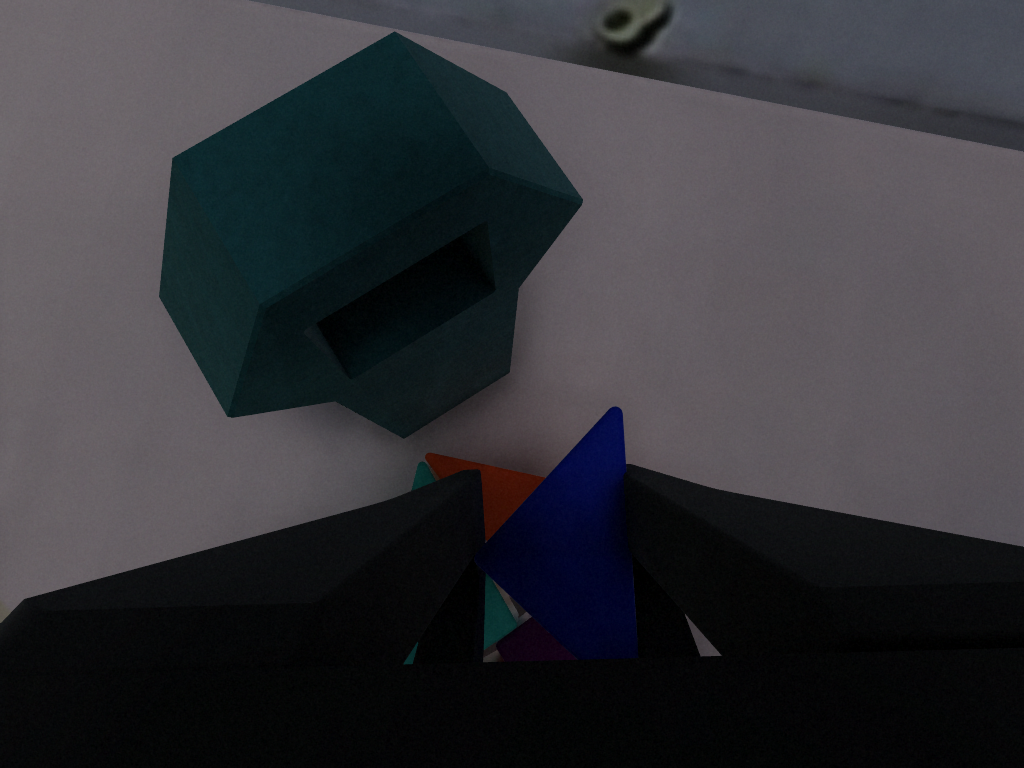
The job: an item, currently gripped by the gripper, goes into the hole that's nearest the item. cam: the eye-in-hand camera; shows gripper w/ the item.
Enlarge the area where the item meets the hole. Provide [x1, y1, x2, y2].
[190, 80, 790, 680]
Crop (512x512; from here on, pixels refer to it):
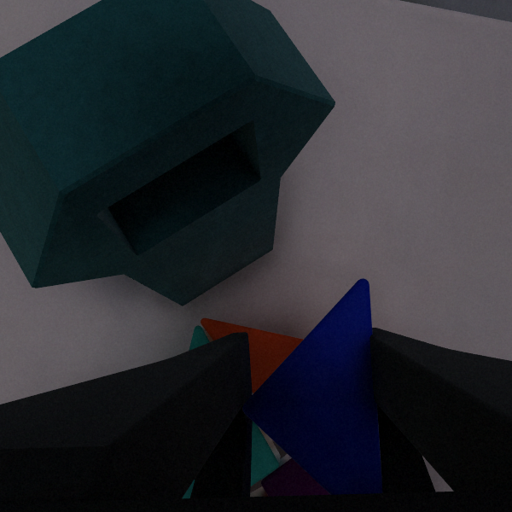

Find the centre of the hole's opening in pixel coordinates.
(189, 195)

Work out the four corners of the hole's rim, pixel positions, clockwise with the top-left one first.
(95, 214), (253, 119), (261, 180), (137, 256)

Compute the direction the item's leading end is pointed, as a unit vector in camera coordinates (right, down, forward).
[-0.73, -0.66, 0.19]

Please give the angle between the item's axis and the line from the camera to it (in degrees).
86

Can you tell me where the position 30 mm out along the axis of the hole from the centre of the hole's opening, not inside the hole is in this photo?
(280, 338)

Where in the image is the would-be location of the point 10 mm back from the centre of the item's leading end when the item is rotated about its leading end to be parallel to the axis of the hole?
(334, 400)

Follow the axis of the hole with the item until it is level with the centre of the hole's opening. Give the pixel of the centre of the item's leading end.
(200, 192)

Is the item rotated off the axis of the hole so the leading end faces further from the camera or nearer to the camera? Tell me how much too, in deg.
1° further

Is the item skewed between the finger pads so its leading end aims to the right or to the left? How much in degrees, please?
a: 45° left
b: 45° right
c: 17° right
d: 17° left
a

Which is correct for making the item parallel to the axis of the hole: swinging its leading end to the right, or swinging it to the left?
Right

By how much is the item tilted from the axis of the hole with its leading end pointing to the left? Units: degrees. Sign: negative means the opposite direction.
+14

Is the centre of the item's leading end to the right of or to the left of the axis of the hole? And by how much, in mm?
1.9 mm right

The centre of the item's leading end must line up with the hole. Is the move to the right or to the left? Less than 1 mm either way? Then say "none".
Left

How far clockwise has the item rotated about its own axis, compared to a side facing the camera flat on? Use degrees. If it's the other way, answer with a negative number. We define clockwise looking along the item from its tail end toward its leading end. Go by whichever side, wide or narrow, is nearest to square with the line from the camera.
+4
